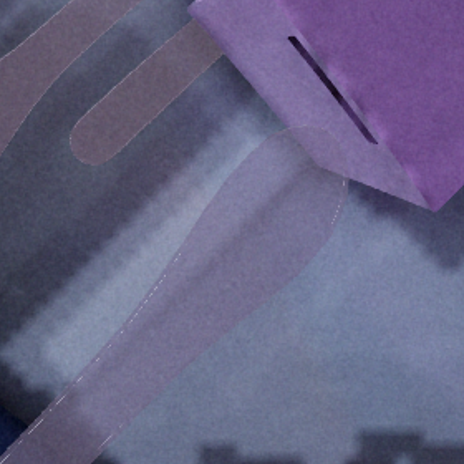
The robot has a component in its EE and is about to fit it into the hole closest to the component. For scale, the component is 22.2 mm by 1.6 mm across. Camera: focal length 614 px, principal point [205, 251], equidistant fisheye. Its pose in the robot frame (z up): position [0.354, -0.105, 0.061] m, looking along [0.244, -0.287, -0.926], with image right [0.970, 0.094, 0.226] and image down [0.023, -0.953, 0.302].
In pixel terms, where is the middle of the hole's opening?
[333, 91]

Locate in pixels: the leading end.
[340, 146]

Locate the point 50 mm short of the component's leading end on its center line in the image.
[136, 366]

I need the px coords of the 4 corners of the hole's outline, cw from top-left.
[286, 37], [294, 35], [378, 144], [368, 142]

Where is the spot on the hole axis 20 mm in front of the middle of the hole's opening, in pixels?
[250, 166]

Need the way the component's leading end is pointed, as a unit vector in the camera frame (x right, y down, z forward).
[0.66, -0.70, 0.27]

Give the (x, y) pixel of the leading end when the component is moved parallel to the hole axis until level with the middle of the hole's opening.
[366, 122]

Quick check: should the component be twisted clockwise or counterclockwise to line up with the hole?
counterclockwise

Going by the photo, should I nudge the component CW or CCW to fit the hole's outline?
Nudge it 12° CCW.

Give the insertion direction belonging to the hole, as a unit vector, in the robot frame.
[0.69, 0.73, 0.00]

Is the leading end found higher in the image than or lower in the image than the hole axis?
lower

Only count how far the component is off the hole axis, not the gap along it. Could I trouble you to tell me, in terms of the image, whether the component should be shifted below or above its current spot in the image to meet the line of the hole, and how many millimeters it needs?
Above, 8 mm

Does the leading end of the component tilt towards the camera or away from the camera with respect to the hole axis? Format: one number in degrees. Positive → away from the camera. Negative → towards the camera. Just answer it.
18

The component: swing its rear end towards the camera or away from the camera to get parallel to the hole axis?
away

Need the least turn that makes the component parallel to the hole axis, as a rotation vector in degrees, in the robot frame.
[13, -13, 3]

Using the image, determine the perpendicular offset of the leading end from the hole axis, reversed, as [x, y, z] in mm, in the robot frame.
[-4.9, 4.6, -4.2]
